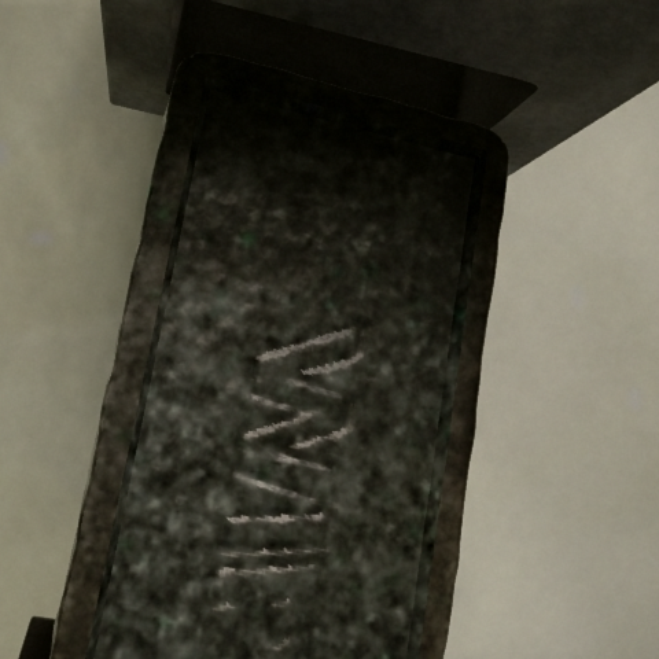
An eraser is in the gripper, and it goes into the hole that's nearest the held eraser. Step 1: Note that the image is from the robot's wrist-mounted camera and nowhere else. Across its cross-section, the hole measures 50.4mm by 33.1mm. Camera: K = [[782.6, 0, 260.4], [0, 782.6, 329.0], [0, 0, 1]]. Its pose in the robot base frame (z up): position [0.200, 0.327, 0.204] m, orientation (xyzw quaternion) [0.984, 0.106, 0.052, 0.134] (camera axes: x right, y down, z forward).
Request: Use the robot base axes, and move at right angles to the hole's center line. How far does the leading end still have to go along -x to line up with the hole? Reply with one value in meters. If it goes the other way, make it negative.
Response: 0.000

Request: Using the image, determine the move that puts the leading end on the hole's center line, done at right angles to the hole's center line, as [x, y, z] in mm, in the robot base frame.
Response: [-0.3, 1.9, 4.6]

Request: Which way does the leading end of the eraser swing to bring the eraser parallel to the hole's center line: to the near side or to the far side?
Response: near side

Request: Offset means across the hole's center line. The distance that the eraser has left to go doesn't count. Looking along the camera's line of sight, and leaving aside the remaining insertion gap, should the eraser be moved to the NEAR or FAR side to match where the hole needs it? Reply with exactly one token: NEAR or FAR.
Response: NEAR

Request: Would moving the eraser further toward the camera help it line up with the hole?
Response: Yes

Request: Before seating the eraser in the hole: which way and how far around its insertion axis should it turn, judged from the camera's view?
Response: counterclockwise 3°

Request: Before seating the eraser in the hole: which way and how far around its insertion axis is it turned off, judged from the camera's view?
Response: clockwise 3°

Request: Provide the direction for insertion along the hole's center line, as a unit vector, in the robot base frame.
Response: [0.00, 0.93, -0.38]

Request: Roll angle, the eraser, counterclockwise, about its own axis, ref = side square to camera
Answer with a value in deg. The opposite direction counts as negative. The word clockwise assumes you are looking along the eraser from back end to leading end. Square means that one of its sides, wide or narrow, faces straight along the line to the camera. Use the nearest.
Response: -12

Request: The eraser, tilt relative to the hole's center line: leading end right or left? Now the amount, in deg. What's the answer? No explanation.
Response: 0 degrees

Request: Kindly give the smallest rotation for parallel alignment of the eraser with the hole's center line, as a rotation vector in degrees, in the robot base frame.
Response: [3, 0, 0]
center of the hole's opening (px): (333, 90)
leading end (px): (323, 129)
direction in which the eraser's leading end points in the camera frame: [0.17, -0.97, 0.17]
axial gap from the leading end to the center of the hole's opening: 0.004 m
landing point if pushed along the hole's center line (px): (328, 104)
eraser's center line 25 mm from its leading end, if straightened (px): (295, 284)
